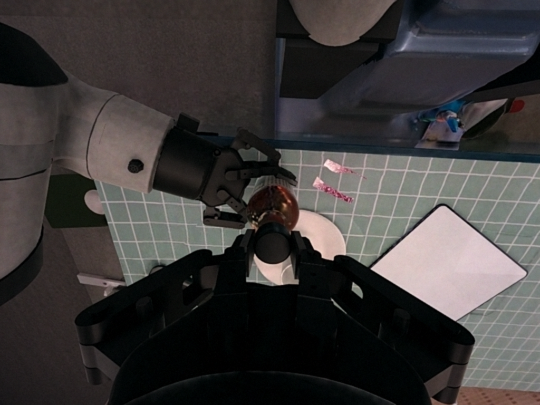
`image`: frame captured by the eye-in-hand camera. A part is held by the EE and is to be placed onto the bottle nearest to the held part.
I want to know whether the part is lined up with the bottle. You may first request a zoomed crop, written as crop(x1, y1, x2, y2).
crop(230, 200, 330, 300)
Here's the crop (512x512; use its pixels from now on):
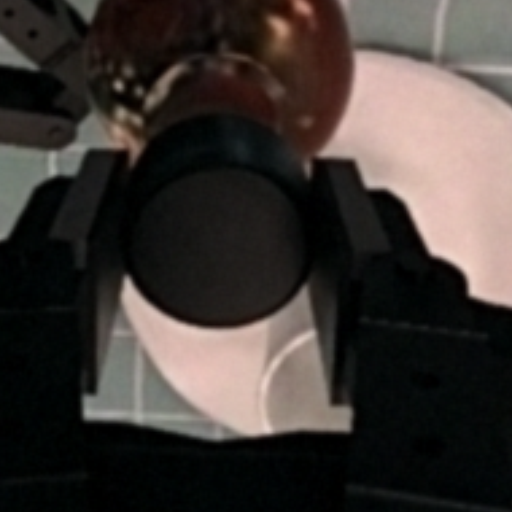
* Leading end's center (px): (218, 197)
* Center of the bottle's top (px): (216, 161)
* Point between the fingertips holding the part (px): (218, 224)
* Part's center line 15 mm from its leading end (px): (218, 244)
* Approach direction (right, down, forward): [0.03, -0.36, 0.93]
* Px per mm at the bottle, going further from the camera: 4.6
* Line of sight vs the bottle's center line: 30°
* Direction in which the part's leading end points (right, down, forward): [0.02, -0.30, 0.95]
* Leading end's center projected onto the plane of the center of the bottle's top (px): (219, 138)
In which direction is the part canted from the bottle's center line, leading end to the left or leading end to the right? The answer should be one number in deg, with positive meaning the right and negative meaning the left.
0
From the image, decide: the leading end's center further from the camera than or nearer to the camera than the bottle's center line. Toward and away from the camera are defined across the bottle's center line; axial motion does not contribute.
Nearer
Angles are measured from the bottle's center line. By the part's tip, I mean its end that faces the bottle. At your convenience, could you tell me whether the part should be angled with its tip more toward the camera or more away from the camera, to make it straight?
Toward
